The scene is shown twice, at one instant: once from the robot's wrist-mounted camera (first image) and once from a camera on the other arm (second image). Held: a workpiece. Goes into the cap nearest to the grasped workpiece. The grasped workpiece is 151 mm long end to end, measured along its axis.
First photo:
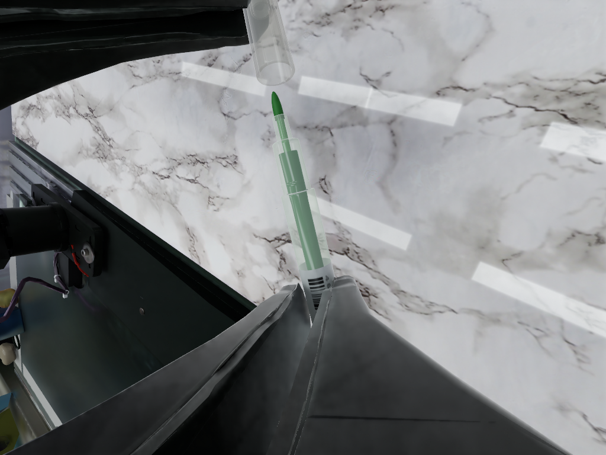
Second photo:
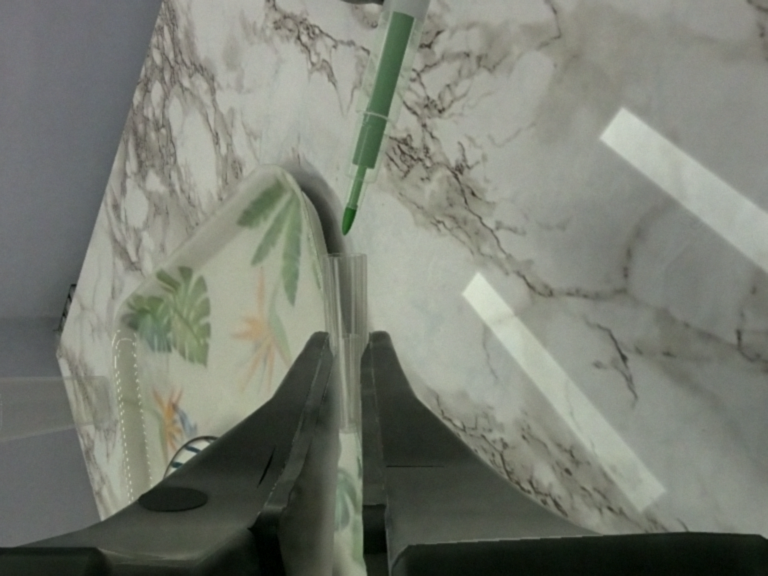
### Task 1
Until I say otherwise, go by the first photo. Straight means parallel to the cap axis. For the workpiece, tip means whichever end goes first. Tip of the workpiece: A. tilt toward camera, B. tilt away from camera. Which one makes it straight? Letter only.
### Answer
B

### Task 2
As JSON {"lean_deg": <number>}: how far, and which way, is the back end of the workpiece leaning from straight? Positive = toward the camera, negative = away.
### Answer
{"lean_deg": -17}

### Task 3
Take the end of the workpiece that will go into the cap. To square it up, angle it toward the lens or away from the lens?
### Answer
Away from the lens

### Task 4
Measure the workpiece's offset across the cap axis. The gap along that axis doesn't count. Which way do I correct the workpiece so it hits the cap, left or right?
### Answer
right

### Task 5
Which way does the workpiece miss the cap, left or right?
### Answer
left

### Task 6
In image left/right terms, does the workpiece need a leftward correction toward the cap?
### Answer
No
